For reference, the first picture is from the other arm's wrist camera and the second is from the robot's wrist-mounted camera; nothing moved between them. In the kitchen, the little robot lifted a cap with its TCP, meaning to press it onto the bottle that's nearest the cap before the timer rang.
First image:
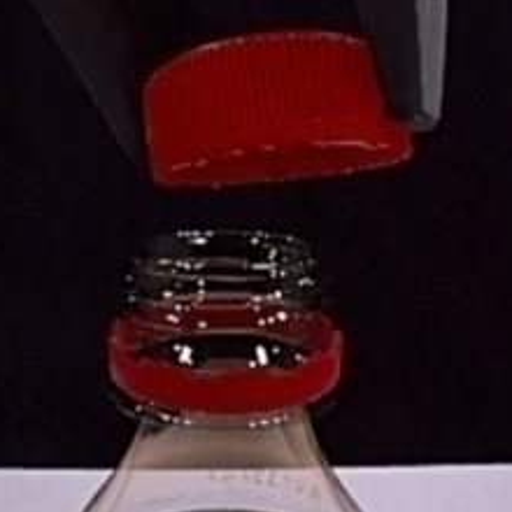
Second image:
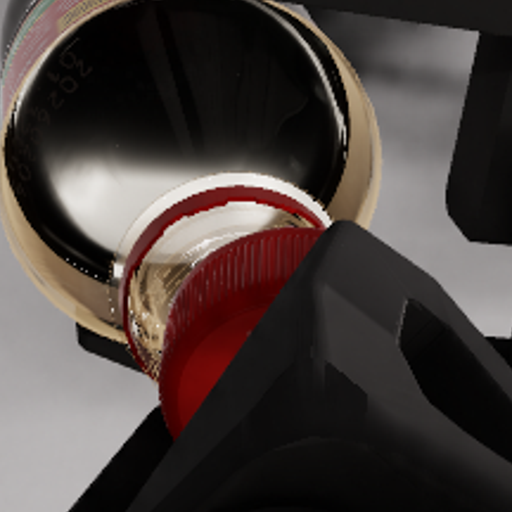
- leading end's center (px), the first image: (283,169)
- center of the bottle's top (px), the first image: (226,244)
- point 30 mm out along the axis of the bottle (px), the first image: (227,6)
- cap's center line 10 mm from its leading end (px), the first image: (272,88)
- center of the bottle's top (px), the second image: (251,345)
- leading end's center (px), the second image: (296,337)
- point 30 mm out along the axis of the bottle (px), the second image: (298,484)
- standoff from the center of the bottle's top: 9.7 mm
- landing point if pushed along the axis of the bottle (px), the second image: (280,299)
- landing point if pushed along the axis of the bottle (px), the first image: (280,249)
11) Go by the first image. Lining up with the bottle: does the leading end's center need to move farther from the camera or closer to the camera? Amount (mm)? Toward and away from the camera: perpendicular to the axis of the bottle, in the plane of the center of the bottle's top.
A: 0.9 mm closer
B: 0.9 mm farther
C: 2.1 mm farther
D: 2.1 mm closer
C
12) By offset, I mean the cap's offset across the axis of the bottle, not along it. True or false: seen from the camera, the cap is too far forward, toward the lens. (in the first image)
True
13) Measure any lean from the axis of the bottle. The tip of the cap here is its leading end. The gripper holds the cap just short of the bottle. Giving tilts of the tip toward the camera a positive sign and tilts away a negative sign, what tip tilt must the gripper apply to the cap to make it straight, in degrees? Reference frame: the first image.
-9.4°
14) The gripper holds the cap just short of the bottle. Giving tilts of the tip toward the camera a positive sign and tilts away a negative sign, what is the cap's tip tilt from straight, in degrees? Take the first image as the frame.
+9.4°
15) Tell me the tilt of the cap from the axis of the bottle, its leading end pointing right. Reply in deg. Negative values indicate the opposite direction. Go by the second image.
12.1
